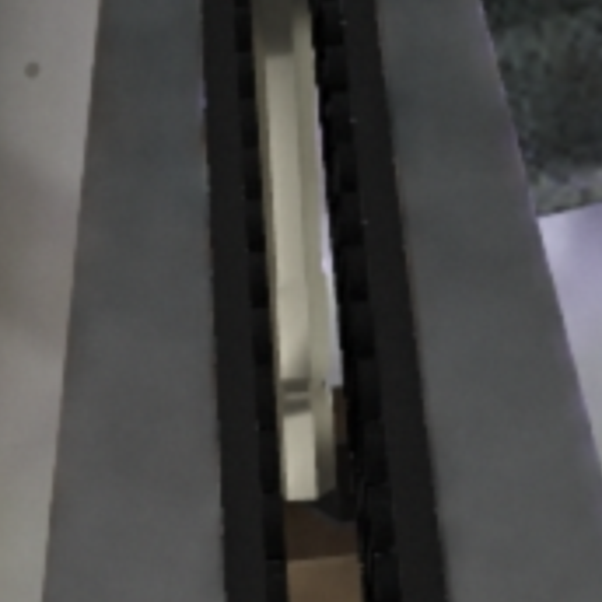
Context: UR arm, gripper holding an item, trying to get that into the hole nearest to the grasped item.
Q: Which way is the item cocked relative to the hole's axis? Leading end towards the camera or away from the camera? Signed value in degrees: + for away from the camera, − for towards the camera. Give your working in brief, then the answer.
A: Leading end at [301, 480]
30 mm back along its center line: [284, 158]
If it were straight, that would be at [257, 209]
The difference has a component of 56.9 px away from the camera
At about 7.96 px/mm, that's 56.9 / 7.96 = 7.1 mm
Its tail end leans asin(7.1 / 30) = 14° that way, so its leading end points towards the camera
So: -14
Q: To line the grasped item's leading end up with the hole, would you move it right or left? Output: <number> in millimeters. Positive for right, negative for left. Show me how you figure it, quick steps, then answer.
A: Leading end at [301, 480], hole at [358, 480]
Gap along the axis ≈ 0.8 mm
Pushed straight in, it lands at [302, 487]
Its miss has a component of 56.6 px left
Scale that way ≈ 11.53 px/mm
Offset = 56.6 / 11.53 = 4.9 mm
So: 4.9
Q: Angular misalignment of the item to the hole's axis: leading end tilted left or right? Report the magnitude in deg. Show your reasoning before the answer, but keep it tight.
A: Leading end at [301, 480]
30 mm back along its center line: [284, 158]
If it were straight, that would be at [257, 209]
The difference has a component of 32.8 px right
At about 13.02 px/mm, that's 32.8 / 13.02 = 2.5 mm
Its tail end leans asin(2.5 / 30) = 5° that way, so its leading end points left
So: 5° left
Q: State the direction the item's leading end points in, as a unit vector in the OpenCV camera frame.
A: [0.05, 0.86, 0.51]
